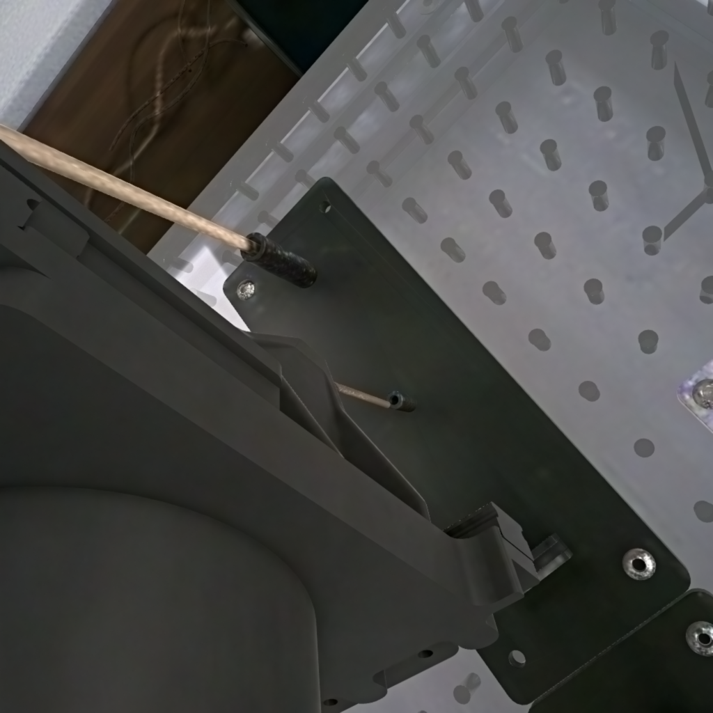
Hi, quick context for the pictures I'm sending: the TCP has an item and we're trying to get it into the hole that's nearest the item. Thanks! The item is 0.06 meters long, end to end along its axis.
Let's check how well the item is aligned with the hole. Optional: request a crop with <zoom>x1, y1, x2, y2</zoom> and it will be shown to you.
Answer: <zoom>330, 350, 430, 450</zoom>
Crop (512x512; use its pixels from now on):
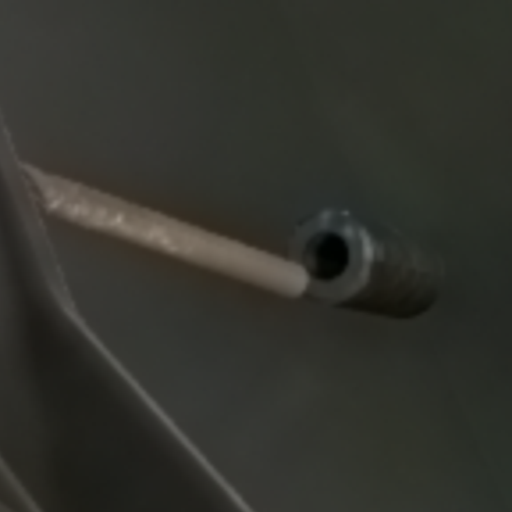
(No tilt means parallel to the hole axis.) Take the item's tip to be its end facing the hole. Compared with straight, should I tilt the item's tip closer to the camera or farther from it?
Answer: Farther from the camera.
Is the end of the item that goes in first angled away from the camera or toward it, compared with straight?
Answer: toward
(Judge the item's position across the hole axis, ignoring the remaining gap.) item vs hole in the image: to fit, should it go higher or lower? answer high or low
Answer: high
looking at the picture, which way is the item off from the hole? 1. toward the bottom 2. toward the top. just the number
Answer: 1
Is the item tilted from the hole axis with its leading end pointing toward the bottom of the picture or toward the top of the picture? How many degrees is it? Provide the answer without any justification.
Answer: 4 degrees down
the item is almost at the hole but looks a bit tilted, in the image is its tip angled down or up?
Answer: its tip is angled down.
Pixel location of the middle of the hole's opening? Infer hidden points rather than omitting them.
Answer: (326, 256)
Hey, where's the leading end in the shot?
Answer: (294, 281)
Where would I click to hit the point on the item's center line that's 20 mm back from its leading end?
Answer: (137, 225)
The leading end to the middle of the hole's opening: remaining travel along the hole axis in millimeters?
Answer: 5.4 mm
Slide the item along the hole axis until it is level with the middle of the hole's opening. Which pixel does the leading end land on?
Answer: (325, 287)
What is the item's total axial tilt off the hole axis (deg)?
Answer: 8
